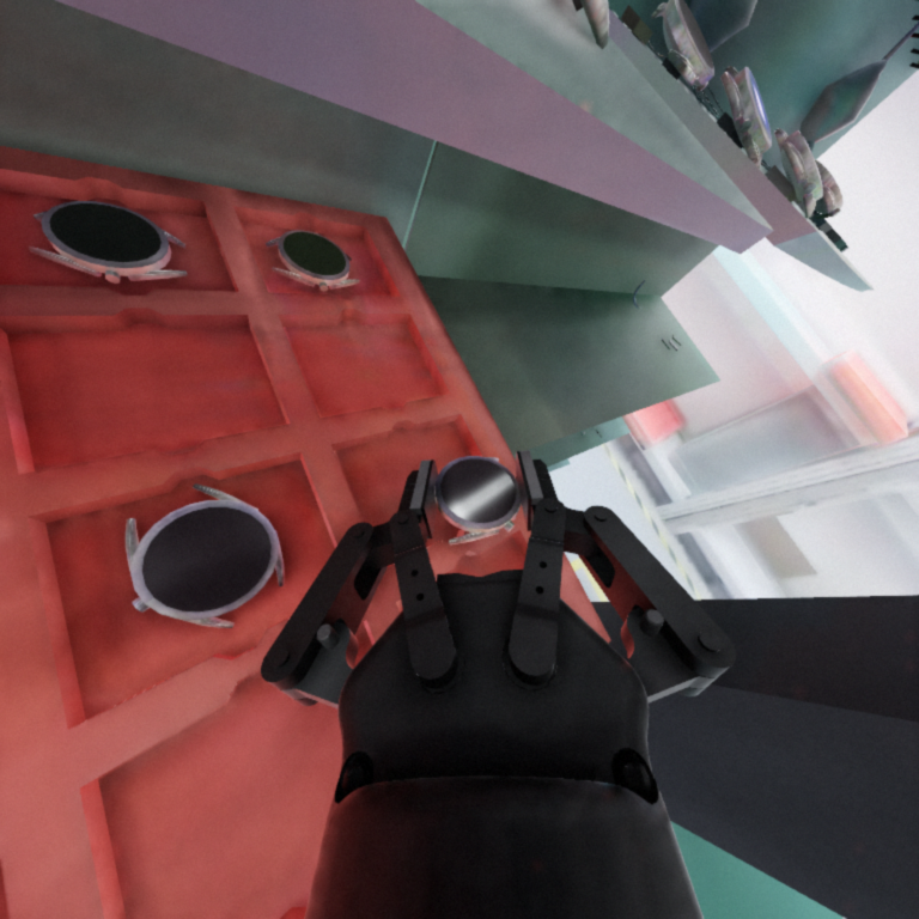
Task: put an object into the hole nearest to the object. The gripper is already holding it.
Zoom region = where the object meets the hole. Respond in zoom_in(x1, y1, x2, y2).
zoom_in(250, 350, 600, 700)
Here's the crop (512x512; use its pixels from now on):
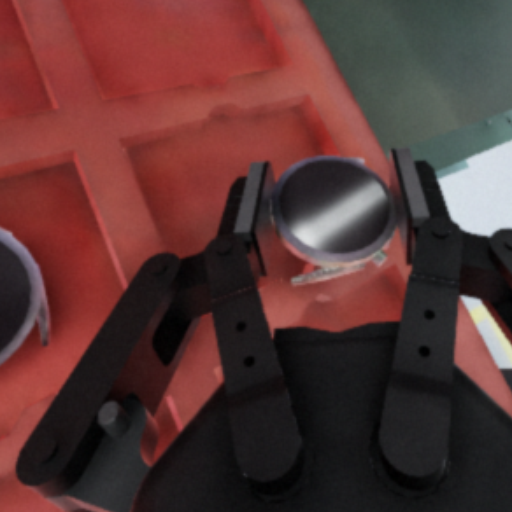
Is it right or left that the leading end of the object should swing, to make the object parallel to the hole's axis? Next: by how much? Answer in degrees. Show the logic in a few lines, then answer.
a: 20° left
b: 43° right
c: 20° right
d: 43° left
Leading end at (330, 218)
10 mm back along its center line: (334, 203)
If it were straight, that would be at (343, 210)
The difference has a component of 8.2 px left
At about 2.43 px/mm, that's 8.2 / 2.43 = 3.4 mm
Its tail end leans asin(3.4 / 10) = 20° that way, so its leading end points right
Answer: a
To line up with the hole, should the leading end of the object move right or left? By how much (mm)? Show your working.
Leading end at (330, 218), hole at (261, 188)
Gap along the axis ≈ 21.6 mm
Pushed straight in, it lands at (305, 232)
Its miss has a component of 45.5 px right
Scale that way ≈ 2.23 px/mm
Offset = 45.5 / 2.23 = 20.4 mm
Answer: Left, 20.4 mm
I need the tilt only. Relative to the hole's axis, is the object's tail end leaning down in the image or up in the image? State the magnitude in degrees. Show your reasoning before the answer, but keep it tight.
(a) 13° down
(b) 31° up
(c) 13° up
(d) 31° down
Leading end at (330, 218)
10 mm back along its center line: (334, 203)
If it were straight, that would be at (343, 210)
The difference has a component of 5.8 px up in the image
At about 2.61 px/mm, that's 5.8 / 2.61 = 2.2 mm
Its tail end leans asin(2.2 / 10) = 13° that way, so its leading end points down in the image
Answer: c
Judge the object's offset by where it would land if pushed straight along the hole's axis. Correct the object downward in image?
No
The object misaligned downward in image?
Yes
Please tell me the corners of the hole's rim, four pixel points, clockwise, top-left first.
(113, 128), (305, 85), (382, 237), (198, 334)
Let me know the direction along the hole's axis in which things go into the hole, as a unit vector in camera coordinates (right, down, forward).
[-0.44, 0.39, 0.81]
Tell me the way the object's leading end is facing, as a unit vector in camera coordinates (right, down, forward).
[-0.10, 0.62, 0.78]
